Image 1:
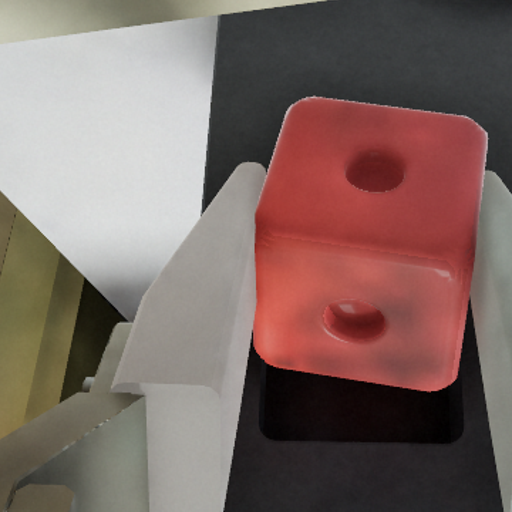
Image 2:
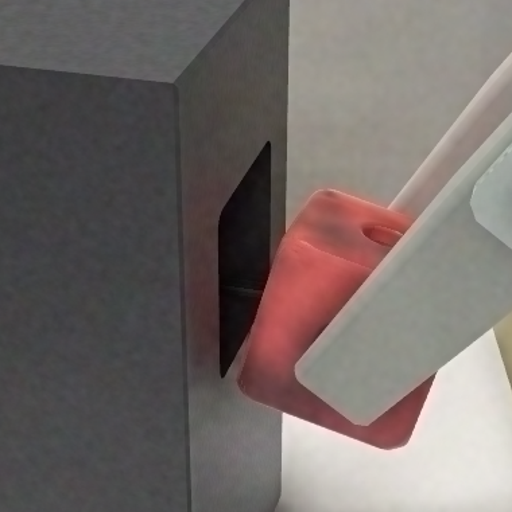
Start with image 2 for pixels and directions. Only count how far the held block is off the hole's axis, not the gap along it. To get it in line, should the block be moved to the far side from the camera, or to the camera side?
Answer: To the camera side, 1.6 mm.

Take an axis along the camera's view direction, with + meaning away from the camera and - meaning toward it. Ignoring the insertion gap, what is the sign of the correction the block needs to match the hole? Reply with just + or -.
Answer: -

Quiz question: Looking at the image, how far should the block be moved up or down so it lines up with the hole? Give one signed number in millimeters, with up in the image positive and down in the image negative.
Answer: +4.3 mm

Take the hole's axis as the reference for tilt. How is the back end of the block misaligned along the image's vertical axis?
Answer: Tilted down

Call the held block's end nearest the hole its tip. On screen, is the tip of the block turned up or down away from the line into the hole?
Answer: up

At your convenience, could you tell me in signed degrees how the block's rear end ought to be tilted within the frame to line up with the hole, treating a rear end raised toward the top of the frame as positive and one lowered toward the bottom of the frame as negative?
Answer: +12°

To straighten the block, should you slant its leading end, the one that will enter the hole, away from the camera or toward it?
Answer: away

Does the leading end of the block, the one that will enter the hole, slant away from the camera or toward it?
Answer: toward

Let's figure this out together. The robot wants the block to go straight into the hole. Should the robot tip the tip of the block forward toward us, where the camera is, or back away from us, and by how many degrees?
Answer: Back away from us, 7 degrees.
